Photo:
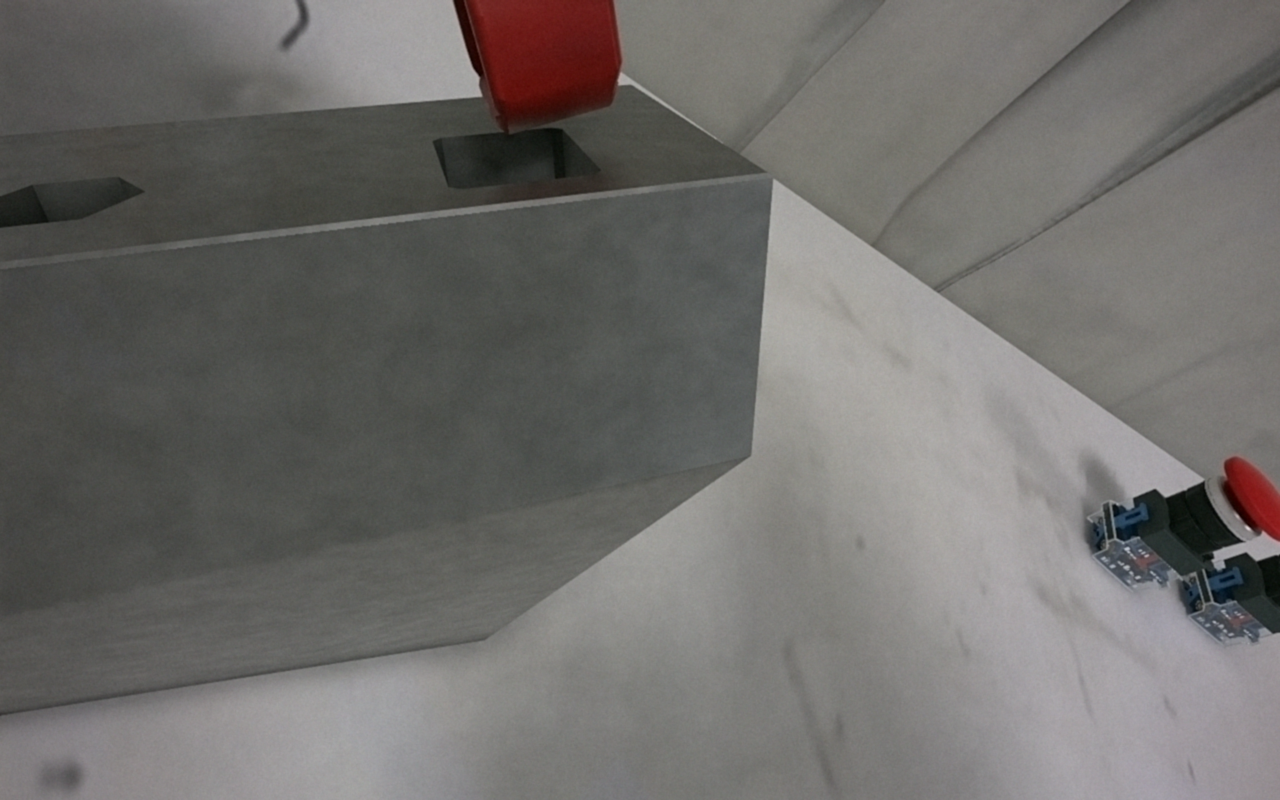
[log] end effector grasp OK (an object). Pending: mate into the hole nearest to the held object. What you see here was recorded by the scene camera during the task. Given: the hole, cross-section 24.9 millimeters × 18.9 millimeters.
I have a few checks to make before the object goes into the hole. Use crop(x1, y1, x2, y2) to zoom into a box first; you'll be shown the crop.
crop(330, 0, 730, 400)
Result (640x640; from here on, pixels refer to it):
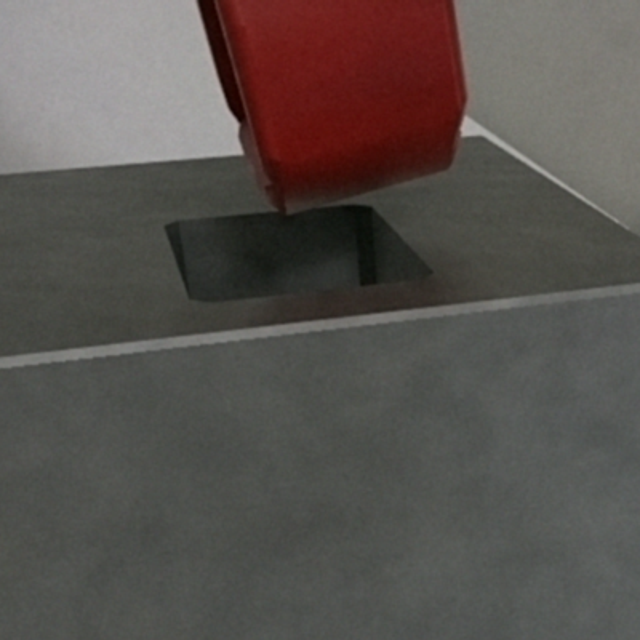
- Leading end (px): x=354, y=173
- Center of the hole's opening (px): x=290, y=247
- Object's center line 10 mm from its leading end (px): x=326, y=45
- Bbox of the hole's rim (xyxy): [162, 202, 439, 305]
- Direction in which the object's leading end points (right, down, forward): [0.14, 0.72, 0.67]
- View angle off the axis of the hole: 75°
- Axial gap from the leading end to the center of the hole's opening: 5.4 mm
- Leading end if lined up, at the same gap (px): x=283, y=179
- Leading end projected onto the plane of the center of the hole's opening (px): x=360, y=240
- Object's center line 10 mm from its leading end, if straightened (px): x=344, y=39
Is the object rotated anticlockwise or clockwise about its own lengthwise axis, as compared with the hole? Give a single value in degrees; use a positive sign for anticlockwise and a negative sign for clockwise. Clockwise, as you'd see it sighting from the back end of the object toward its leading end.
0
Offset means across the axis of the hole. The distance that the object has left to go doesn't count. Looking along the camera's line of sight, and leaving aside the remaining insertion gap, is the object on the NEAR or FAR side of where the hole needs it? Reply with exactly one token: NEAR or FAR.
FAR
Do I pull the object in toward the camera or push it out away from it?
Pull it in toward the camera, 1.2 mm.
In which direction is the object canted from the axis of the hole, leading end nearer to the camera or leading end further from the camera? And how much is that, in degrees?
Further, 9°
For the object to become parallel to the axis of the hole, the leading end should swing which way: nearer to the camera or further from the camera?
Nearer
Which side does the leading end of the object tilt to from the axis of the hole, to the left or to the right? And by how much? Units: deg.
Right, 9°
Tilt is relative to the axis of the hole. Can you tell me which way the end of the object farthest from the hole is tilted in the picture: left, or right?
Left
